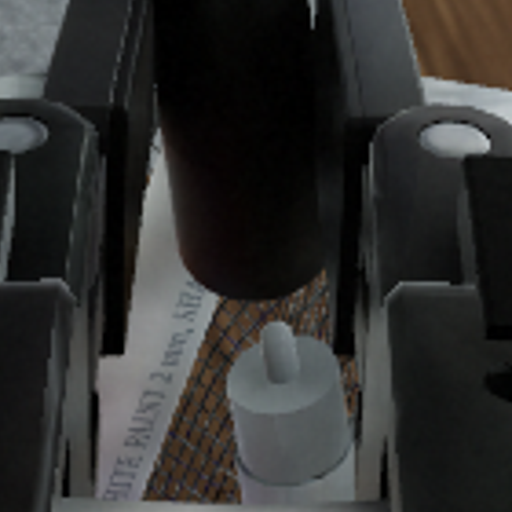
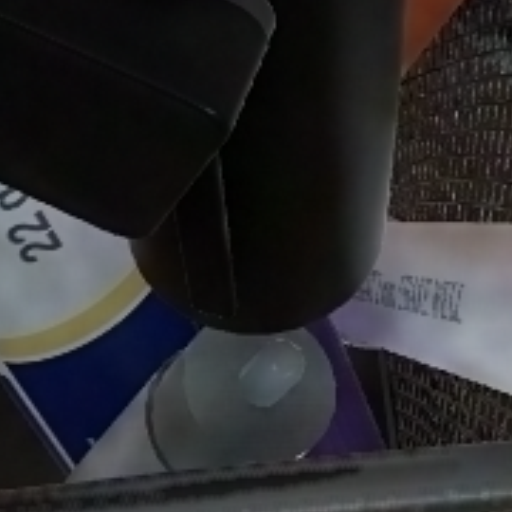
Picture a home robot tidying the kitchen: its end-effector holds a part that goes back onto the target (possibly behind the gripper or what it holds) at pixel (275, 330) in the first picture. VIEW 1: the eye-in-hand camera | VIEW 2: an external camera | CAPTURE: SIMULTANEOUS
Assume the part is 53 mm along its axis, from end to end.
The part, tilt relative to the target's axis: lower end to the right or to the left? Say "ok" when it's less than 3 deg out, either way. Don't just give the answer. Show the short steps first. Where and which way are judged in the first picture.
Lower end at (258, 231)
30 mm back along its center line: (234, 44)
If it were straight, that would be at (227, 46)
The difference has a component of 7.1 px to the right
At about 9.81 px/mm, that's 7.1 / 9.81 = 0.7 mm
Its rear end leans asin(0.7 / 30) = 1° that way, so its lower end points to the left
Answer: ok

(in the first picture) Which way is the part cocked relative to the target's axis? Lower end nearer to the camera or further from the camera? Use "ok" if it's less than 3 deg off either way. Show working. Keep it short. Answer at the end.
If it were straight, the part would be seen about 37° from end-on
It's seen about 37° from end-on
Its rear end leans 37 - 37 = 0°
Answer: ok

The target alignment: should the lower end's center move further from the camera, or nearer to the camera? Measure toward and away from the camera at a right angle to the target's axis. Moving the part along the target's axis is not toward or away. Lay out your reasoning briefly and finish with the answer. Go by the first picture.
The first picture: lower end at (258, 231), target at (275, 330)
The second picture: lower end at (256, 218), target at (281, 355)
Let g be the gap along the axis, d the offset away from the first picture's camera, and s the offset to the right in the first picture
s ≈ 0.0 mm
In the first picture it looks 10.6 mm out along the axis: 0.55 g + 0.83 d = 10.6
In the second picture it looks -2.0 mm across the axis (right is positive): 0.98 d - 0.19 s = -2.0
Solving: g = 22.4 mm, d = -2.0 mm
Answer: further
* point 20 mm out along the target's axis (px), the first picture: (258, 228)
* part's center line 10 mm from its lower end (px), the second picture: (256, 145)
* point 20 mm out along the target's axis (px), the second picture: (284, 238)
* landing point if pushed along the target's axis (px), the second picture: (257, 350)
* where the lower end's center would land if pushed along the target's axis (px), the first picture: (277, 345)
